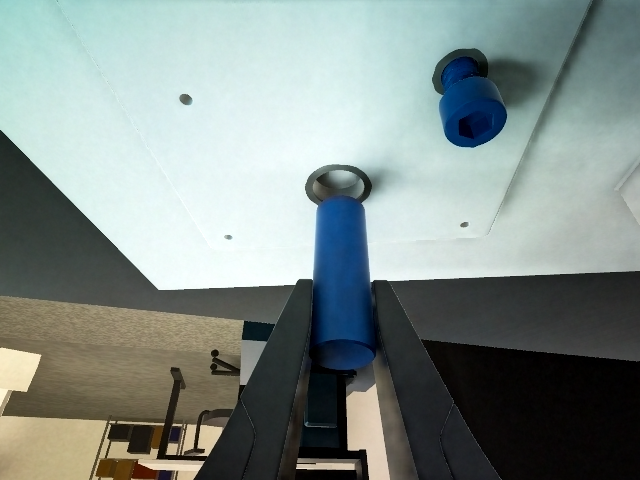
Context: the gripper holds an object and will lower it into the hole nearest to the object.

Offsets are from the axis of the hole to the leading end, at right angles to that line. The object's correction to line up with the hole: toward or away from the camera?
Toward
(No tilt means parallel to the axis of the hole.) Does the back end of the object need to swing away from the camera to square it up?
Yes
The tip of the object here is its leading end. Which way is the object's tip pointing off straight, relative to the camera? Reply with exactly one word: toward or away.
away
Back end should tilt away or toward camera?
away
